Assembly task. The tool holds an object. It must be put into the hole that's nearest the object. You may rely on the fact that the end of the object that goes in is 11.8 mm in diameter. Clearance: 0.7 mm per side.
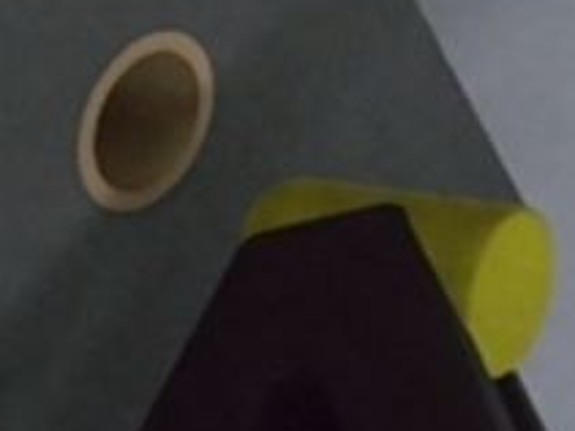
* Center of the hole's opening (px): [148, 122]
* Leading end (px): [255, 230]
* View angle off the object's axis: 55°
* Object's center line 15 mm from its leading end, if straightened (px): [396, 299]
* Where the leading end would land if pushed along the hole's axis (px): [128, 169]

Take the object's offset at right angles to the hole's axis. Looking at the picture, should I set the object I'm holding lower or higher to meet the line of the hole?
higher

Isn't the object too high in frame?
No

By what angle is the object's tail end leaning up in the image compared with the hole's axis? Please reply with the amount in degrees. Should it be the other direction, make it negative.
10

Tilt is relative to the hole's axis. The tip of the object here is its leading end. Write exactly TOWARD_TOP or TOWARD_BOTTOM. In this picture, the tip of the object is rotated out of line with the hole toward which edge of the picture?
TOWARD_BOTTOM
